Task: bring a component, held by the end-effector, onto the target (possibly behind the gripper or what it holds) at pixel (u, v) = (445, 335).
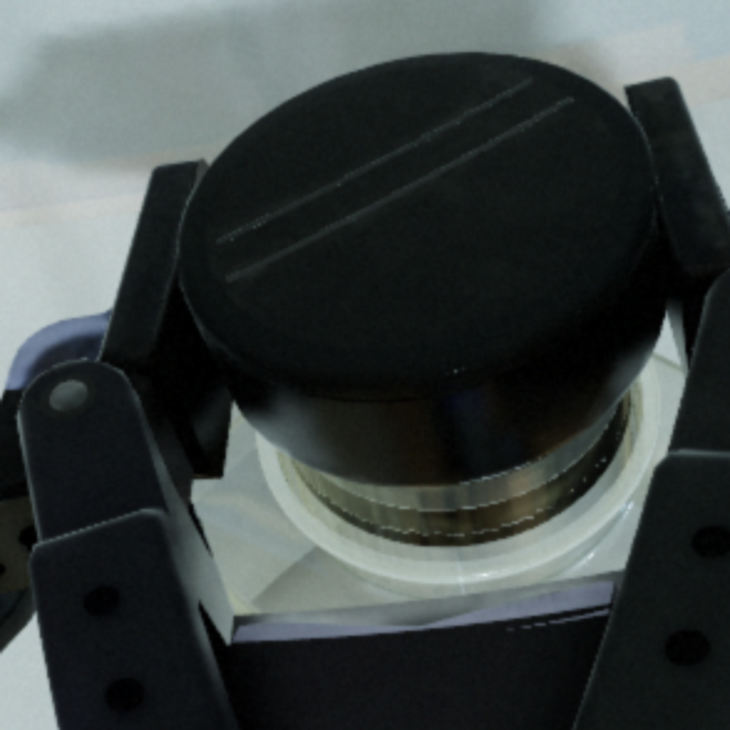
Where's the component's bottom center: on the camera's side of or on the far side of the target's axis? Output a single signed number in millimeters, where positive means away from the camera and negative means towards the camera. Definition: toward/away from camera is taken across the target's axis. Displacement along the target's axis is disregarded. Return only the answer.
-2.5
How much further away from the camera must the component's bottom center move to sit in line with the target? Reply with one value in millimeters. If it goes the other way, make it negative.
2.5
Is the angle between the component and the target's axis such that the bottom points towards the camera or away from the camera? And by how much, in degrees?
towards, 3.2 degrees
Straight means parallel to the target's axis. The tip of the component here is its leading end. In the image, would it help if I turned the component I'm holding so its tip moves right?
No
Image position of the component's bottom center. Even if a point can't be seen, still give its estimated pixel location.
(440, 305)
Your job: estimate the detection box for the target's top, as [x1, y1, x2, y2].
[257, 203, 637, 496]
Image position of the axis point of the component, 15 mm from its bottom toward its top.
(416, 217)
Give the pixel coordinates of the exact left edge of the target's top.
(255, 361)
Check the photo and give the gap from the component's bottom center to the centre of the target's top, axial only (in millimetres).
9.2 mm
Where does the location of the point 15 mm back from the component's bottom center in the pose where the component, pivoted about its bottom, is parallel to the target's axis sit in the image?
(426, 220)
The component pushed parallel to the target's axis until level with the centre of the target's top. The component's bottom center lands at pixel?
(447, 350)
